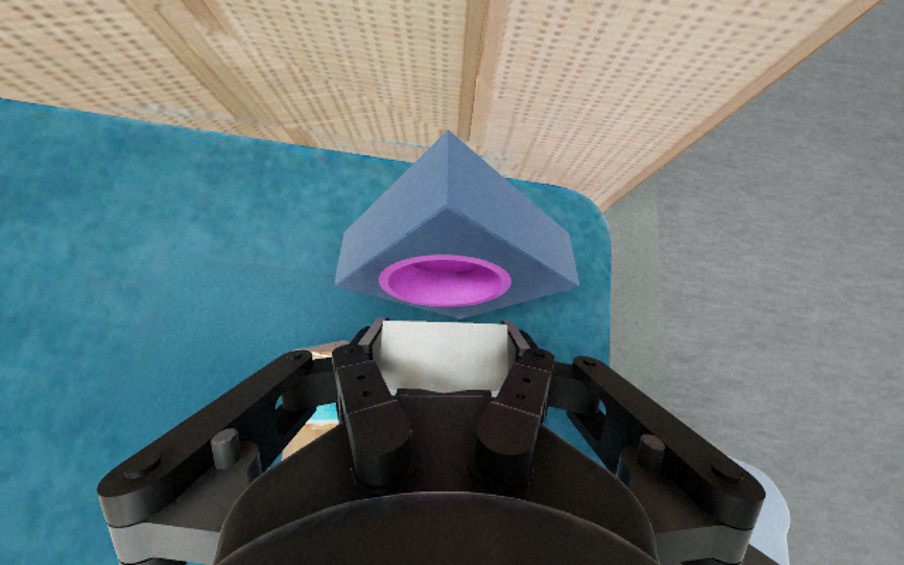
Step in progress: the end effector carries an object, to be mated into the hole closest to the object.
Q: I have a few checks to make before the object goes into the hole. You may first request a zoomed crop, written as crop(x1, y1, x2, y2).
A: crop(330, 190, 580, 440)
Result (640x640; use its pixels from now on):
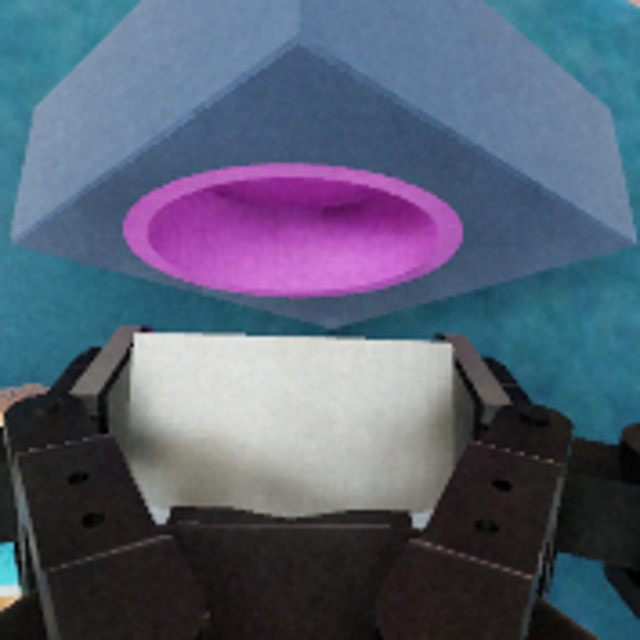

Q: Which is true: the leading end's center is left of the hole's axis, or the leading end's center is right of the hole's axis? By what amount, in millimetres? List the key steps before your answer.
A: Leading end at (294, 339), hole at (293, 245)
Gap along the axis ≈ 22.9 mm
Pushed straight in, it lands at (295, 238)
Its miss has a component of 1.7 px right
Scale that way ≈ 4.44 px/mm
Offset = 1.7 / 4.44 = 0.4 mm
Answer: 0.4 mm right

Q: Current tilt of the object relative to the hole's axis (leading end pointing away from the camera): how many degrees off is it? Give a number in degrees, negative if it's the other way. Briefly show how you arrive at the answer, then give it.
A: If it were straight, the object would be seen about 75° from end-on
It's seen about 89° from end-on
Its tail end leans 89 - 75 = 14° farther from the camera, so its leading end points closer to the camera
Answer: -14

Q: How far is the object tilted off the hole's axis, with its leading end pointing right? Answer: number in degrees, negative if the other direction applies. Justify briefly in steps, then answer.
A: Leading end at (294, 339)
30 mm back along its center line: (289, 489)
If it were straight, that would be at (292, 492)
The difference has a component of 2.8 px left
At about 5.08 px/mm, that's 2.8 / 5.08 = 0.6 mm
Its tail end leans asin(0.6 / 30) = 1° that way, so its leading end points right
Answer: 1

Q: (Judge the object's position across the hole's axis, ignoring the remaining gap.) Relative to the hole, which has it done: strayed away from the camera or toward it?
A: toward

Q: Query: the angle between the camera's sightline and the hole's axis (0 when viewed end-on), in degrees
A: 68
